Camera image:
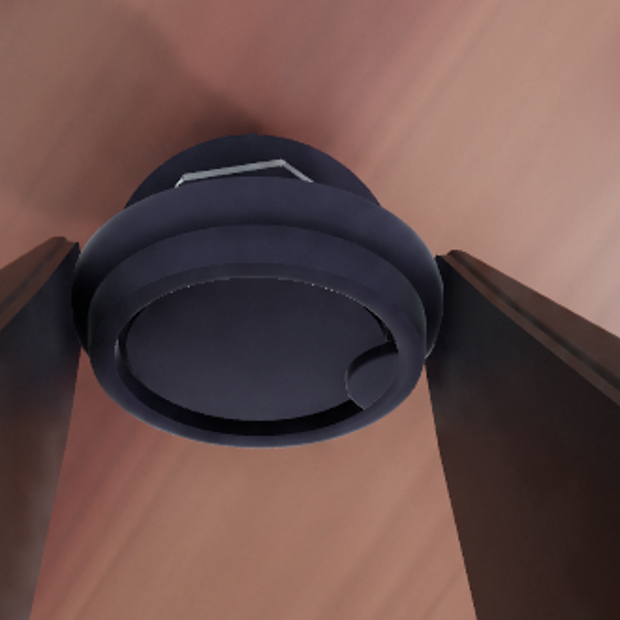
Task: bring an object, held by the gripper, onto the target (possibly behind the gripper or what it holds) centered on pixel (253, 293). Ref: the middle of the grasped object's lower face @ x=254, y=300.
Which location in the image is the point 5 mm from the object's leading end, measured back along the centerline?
x=255, y=345

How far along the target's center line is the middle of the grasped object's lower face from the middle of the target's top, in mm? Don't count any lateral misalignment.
14.8 mm

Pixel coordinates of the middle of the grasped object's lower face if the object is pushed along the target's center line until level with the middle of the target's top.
x=254, y=256

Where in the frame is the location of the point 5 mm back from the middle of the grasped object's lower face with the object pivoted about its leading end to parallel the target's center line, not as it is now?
x=254, y=319

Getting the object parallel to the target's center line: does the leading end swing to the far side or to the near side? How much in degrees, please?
35 degrees to the far side

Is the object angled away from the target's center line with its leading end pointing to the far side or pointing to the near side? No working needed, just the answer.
Near side

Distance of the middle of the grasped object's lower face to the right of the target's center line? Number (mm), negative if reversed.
0.1

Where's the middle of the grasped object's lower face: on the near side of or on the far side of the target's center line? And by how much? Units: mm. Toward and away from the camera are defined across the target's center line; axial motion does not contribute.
4.3 mm to the near side

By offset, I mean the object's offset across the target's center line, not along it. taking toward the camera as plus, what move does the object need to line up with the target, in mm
-4.3 mm

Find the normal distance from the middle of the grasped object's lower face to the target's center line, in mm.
4.3
